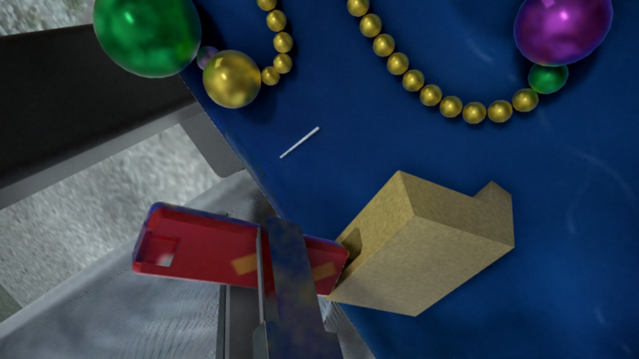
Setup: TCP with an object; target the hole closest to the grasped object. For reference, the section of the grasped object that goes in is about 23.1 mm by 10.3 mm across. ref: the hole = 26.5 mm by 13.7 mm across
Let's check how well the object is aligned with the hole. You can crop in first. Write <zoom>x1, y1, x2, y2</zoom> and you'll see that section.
<zoom>100, 49, 410, 359</zoom>
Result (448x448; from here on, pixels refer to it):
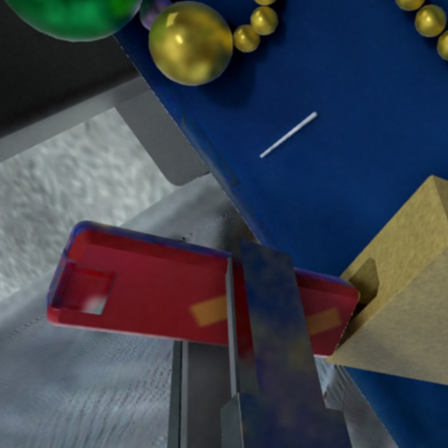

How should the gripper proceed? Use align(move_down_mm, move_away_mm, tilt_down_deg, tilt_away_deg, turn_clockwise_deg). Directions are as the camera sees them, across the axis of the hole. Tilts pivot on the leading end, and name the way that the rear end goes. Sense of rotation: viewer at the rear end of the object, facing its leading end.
align(-7.4, -0.1, -2, 11, 30)

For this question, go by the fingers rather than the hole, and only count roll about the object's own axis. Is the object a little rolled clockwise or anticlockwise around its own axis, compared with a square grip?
anticlockwise

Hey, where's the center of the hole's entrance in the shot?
(353, 296)

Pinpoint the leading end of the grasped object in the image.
(341, 319)

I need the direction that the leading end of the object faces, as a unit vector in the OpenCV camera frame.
[0.79, 0.27, 0.55]

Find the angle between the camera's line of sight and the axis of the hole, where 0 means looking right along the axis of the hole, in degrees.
61°

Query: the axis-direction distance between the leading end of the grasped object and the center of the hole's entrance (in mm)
2.3 mm

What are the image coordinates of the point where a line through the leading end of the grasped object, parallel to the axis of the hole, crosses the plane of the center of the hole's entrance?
(348, 320)

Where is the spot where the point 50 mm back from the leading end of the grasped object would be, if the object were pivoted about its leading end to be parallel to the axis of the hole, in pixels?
(178, 282)
